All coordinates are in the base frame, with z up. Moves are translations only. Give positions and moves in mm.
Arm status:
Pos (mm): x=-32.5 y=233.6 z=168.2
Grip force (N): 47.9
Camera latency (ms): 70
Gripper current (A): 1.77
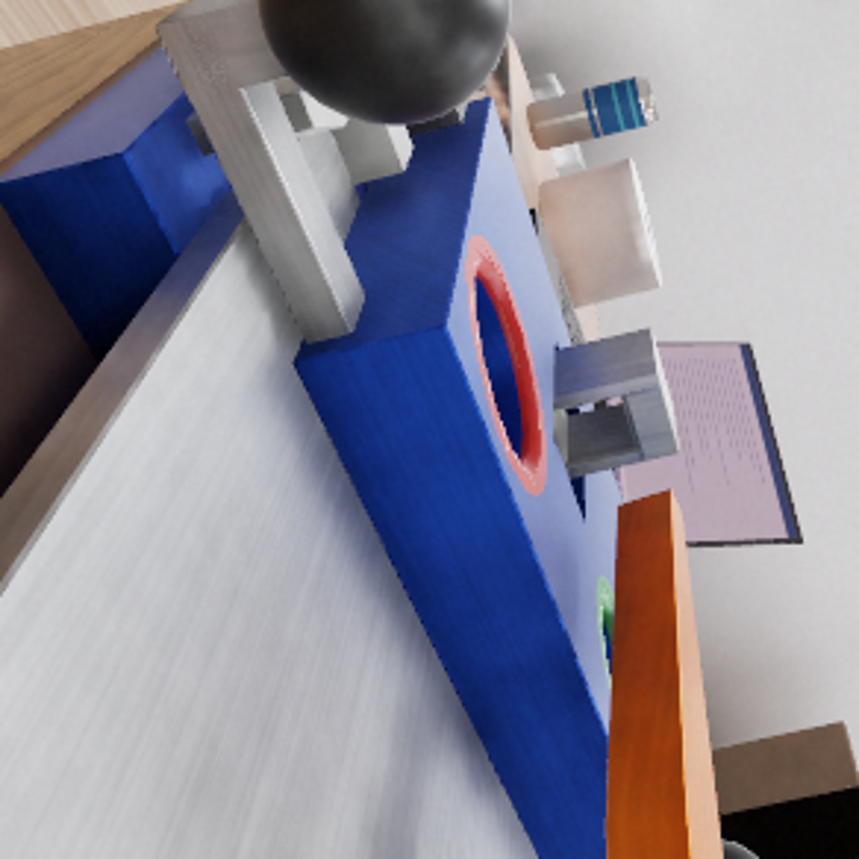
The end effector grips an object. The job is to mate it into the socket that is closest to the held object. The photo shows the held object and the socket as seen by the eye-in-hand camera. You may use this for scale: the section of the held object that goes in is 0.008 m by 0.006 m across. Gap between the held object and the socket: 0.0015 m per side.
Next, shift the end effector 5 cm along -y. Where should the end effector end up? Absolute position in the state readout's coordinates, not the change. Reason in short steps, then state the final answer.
Now at x=-32.5 y=233.6 z=168.2
Move by x=0.0 y=-50.0 z=0.0
x: -32.5 + 0.0 = -32.5
y: 233.6 - 50.0 = 183.6
z: 168.2 + 0.0 = 168.2
So: x=-32.5 y=183.6 z=168.2
